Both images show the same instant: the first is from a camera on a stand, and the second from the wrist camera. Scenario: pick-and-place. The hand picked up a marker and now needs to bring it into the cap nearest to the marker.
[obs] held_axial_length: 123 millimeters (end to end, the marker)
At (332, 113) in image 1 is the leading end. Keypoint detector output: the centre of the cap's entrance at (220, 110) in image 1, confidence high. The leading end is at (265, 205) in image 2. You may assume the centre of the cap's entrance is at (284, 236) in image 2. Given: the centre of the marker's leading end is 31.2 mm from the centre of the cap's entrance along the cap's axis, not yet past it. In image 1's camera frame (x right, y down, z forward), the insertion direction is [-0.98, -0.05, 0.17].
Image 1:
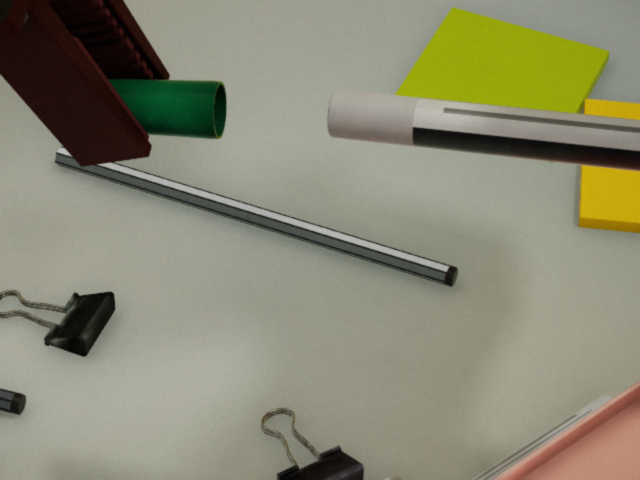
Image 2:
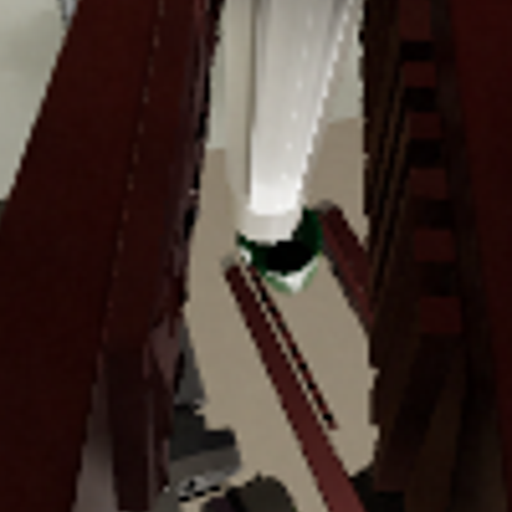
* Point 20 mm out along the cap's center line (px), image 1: (290, 113)
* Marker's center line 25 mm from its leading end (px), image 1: (421, 122)
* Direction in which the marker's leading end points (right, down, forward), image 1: [-0.97, -0.12, 0.23]
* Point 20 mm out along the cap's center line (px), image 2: (280, 219)
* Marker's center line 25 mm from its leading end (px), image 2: (270, 169)
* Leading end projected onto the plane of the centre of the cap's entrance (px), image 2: (272, 235)
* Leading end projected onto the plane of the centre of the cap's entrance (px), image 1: (222, 108)
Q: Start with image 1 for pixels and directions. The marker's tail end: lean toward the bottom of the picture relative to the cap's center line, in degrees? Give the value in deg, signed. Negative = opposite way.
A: 3
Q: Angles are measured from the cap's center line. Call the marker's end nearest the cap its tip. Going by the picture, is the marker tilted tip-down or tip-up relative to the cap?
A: tip-up
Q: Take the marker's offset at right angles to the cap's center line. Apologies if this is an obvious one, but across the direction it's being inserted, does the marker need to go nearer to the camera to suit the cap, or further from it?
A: nearer
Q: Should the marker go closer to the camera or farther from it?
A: Closer
